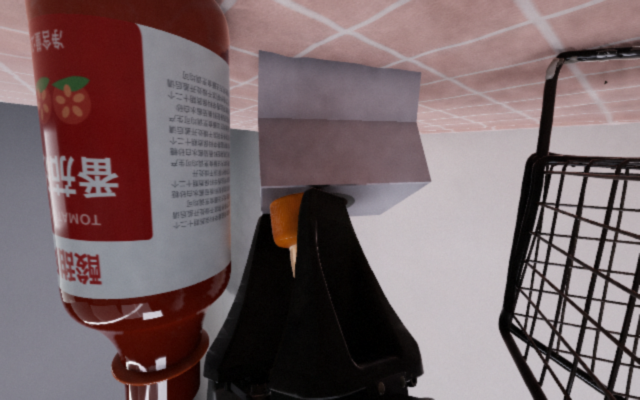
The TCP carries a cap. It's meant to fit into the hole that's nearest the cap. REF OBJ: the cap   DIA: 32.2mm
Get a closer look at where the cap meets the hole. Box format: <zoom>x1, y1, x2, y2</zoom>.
<zoom>200, 120, 370, 290</zoom>
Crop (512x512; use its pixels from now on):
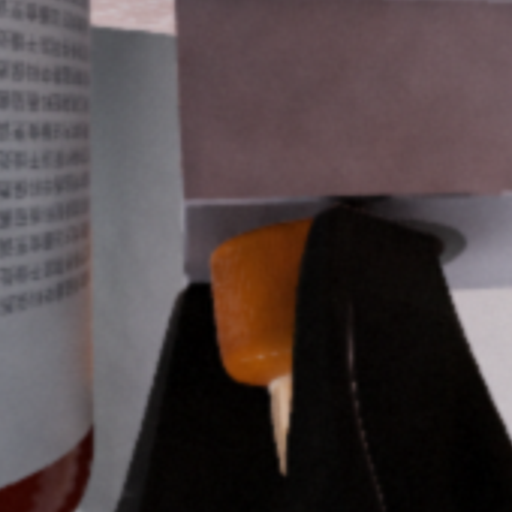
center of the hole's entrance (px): [346, 259]
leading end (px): [305, 250]
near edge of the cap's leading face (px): [299, 218]
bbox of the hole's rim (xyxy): [247, 227, 444, 286]
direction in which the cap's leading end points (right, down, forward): [-0.13, -0.94, 0.31]
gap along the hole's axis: 0.0010 m
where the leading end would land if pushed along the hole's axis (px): [304, 244]
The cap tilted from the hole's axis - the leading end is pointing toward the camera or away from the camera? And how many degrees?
away, 0.9°
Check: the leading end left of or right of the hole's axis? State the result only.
left
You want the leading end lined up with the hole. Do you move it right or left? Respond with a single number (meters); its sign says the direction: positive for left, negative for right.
-0.0071
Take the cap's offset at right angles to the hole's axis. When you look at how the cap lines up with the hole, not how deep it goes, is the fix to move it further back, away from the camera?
Yes
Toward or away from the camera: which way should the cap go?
Away from the camera
